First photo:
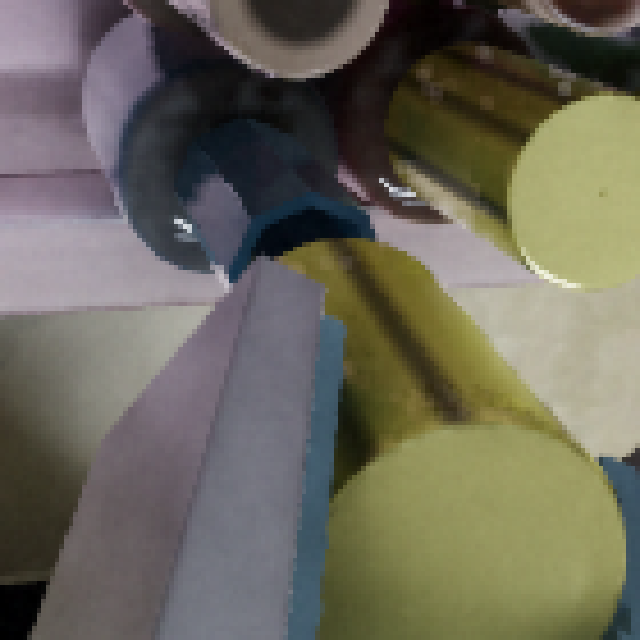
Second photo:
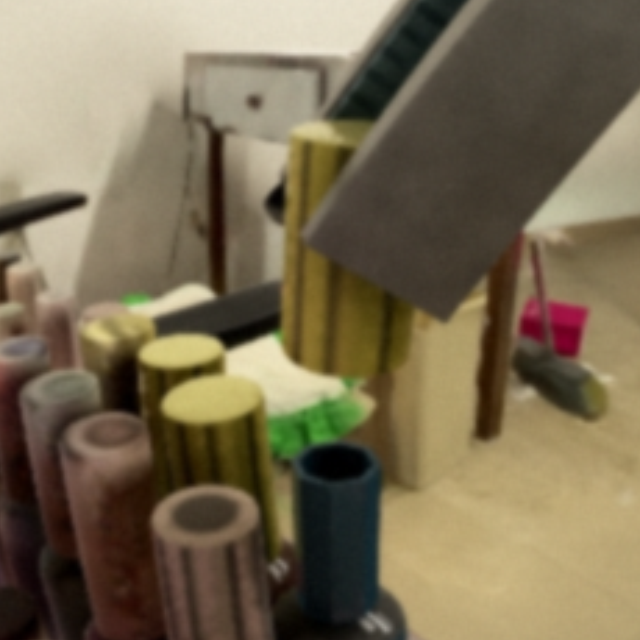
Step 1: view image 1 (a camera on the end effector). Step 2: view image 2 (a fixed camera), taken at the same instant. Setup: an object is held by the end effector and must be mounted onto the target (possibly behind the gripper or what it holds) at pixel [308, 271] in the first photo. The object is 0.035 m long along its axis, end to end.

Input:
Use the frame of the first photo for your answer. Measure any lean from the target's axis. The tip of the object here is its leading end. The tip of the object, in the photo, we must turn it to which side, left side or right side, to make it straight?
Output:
left

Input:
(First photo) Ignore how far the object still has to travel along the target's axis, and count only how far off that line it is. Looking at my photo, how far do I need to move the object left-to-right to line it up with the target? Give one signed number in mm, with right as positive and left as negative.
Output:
+4 mm

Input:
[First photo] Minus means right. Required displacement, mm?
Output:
-4 mm

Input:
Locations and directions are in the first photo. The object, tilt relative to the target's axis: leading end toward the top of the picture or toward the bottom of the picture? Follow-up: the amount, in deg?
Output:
2° down

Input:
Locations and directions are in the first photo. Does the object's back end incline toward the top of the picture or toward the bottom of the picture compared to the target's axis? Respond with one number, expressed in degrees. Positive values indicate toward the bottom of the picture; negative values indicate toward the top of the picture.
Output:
-2

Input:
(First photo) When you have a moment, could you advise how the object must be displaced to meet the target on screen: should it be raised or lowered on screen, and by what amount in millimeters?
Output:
Lowered, 1 mm
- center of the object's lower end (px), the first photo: (337, 358)
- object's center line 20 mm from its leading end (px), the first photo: (400, 468)
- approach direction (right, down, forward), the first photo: [-0.28, -0.26, 0.92]
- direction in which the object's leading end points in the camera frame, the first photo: [-0.22, -0.24, 0.95]
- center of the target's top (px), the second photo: (336, 462)
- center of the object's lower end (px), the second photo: (347, 348)
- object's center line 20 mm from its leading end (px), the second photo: (354, 229)
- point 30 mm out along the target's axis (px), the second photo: (338, 301)
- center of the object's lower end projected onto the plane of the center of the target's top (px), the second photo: (344, 472)
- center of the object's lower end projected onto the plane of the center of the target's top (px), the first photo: (272, 264)
